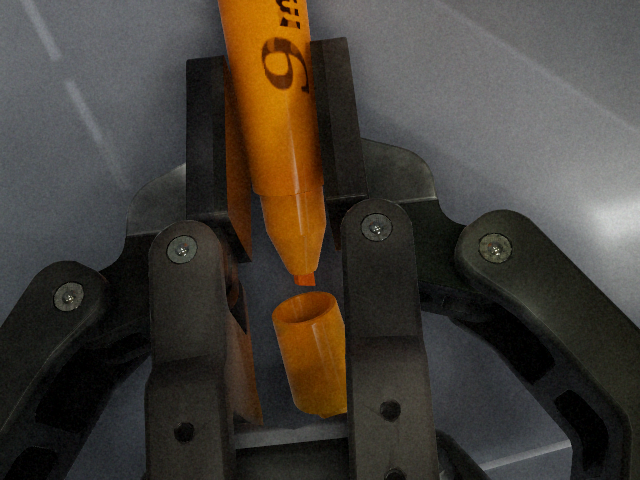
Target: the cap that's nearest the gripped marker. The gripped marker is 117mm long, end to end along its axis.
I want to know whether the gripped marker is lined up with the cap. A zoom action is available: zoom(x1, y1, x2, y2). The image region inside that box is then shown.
zoom(220, 190, 410, 380)
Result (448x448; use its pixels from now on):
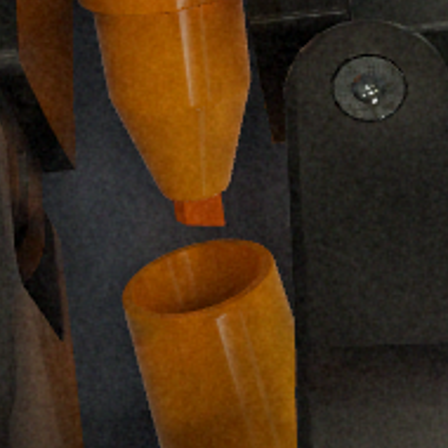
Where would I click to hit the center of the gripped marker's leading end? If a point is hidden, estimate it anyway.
(206, 230)
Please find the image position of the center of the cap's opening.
(197, 277)
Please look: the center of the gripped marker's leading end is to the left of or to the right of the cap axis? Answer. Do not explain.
Right
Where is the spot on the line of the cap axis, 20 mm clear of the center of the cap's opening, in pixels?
(144, 100)
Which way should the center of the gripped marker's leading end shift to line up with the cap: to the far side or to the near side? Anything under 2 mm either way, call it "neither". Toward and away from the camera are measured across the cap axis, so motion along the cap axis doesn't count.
neither
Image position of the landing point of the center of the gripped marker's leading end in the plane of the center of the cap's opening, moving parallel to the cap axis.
(216, 264)
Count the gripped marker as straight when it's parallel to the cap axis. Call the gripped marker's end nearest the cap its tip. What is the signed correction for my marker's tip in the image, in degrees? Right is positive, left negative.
7°
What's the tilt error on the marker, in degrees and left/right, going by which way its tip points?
7° left
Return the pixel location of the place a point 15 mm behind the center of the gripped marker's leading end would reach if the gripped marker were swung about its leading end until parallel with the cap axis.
(167, 96)
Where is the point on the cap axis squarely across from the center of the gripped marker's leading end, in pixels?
(186, 242)
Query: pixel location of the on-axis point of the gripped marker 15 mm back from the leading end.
(186, 93)
